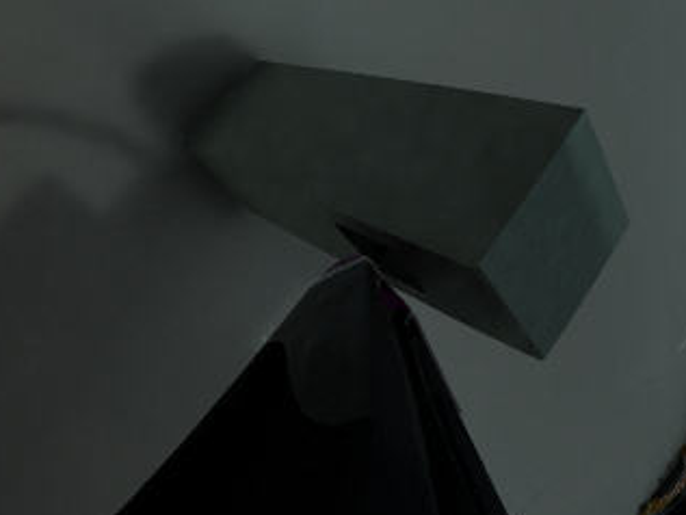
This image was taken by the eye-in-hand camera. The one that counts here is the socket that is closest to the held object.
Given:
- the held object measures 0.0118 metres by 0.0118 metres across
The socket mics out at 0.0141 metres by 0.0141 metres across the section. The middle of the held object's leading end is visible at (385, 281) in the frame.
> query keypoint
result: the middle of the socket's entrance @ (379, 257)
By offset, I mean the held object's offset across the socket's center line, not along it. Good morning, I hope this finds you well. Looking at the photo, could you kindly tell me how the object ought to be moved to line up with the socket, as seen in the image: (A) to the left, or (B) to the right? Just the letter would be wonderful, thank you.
A
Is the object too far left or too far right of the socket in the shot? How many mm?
Right, 3.1 mm
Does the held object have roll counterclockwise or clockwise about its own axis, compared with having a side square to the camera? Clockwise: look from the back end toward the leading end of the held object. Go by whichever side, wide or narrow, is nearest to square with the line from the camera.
Clockwise
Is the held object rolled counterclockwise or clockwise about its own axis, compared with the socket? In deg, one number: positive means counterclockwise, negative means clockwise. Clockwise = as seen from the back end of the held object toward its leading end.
20
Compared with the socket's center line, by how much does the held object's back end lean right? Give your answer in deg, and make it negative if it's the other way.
-9
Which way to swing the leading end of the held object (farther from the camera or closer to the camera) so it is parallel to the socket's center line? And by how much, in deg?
Farther, 11°
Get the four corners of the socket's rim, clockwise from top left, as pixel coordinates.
(330, 220), (385, 245), (428, 295), (373, 268)
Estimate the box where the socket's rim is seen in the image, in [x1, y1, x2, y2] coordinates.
[330, 220, 428, 295]
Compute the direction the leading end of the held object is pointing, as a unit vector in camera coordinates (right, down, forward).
[0.74, -0.67, 0.10]
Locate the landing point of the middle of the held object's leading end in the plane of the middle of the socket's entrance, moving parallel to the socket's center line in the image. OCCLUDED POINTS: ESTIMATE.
(394, 269)
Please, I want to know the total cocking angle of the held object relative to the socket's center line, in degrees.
14°
